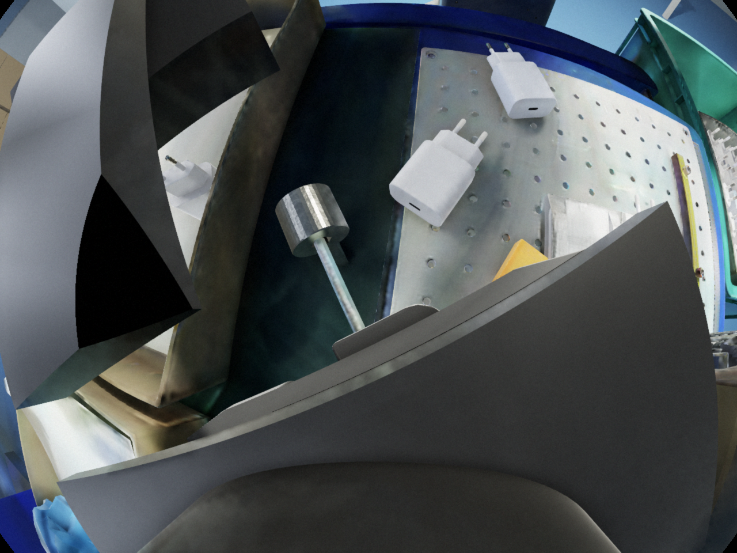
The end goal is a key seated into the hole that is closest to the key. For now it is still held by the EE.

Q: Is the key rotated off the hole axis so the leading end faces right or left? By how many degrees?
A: 0°
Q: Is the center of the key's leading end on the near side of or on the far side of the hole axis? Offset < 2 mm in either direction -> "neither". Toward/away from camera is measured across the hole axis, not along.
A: Near side
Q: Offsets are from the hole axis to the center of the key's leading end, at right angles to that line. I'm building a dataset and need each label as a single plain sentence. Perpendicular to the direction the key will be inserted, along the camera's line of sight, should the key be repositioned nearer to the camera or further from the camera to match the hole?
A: It should be repositioned further from the camera.
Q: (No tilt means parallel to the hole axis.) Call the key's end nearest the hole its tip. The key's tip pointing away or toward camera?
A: away
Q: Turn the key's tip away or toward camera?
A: toward
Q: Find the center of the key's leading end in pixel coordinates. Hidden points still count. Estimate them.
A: (318, 240)
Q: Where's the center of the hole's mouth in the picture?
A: (321, 242)
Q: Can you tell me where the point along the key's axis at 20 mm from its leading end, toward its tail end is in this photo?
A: (335, 277)
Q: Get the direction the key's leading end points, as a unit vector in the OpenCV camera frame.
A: [-0.42, -0.86, 0.30]
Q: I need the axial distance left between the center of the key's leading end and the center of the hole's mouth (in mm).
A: 1.3
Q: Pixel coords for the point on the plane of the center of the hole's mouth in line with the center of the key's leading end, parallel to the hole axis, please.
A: (317, 238)
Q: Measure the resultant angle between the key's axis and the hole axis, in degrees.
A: 8
